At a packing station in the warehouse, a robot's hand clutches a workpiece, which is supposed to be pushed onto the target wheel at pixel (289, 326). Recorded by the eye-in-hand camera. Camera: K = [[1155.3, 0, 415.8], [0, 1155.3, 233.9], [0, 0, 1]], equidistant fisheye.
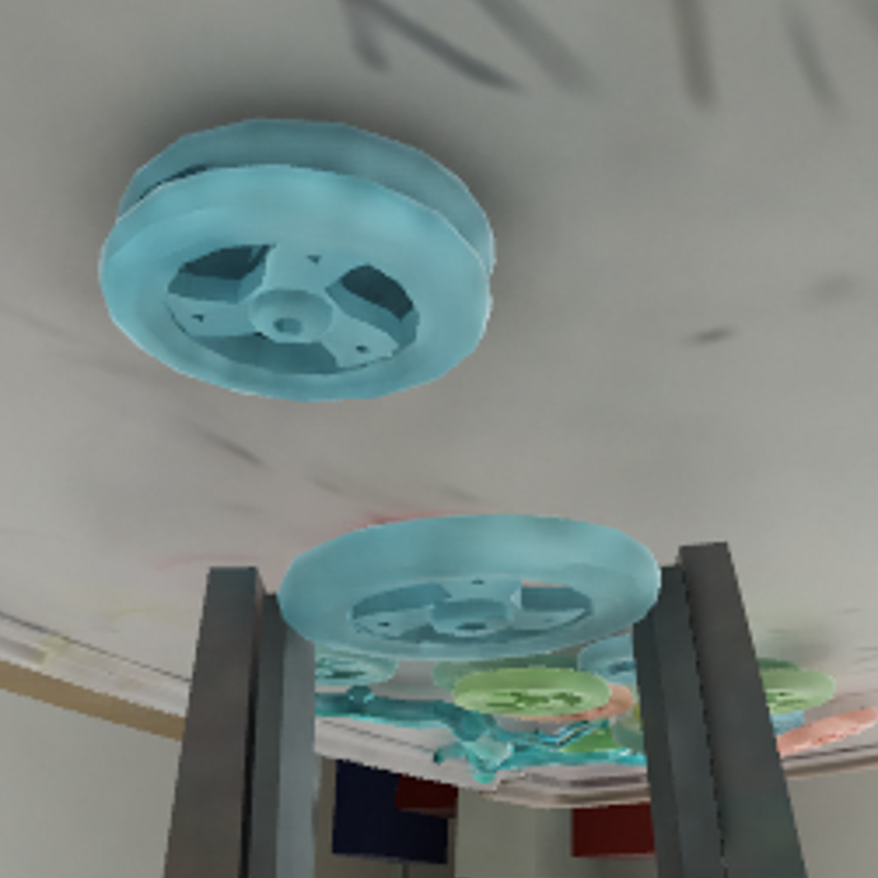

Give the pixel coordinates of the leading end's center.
(468, 568)
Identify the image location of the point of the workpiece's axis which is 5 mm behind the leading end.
(471, 627)
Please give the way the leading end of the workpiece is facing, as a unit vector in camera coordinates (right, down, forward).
[-0.03, -0.83, 0.56]
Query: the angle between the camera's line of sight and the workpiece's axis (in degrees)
72 degrees
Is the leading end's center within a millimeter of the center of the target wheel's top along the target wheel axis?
No
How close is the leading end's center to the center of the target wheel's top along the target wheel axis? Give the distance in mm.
14.4 mm
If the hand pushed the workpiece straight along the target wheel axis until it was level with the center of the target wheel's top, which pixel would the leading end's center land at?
(472, 410)
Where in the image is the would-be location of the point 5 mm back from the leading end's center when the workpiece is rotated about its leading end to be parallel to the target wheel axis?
(466, 627)
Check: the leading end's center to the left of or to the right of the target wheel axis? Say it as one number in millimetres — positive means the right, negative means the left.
15.2
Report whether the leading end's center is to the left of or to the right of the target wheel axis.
Right
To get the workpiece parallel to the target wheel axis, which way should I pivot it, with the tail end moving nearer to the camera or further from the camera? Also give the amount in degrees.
0 degrees
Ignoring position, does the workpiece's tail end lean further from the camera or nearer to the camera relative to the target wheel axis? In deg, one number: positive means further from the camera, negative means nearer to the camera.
0
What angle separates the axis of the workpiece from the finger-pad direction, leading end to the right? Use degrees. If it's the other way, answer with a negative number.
0
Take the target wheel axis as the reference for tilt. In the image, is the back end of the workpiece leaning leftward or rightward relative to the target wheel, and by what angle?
Rightward, 4°
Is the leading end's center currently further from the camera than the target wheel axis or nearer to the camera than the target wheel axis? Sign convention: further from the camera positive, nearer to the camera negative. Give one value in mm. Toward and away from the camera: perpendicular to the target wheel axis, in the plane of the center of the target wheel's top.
12.8
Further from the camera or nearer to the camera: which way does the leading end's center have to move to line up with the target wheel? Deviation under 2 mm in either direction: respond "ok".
Nearer
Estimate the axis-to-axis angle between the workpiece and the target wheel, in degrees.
4 degrees
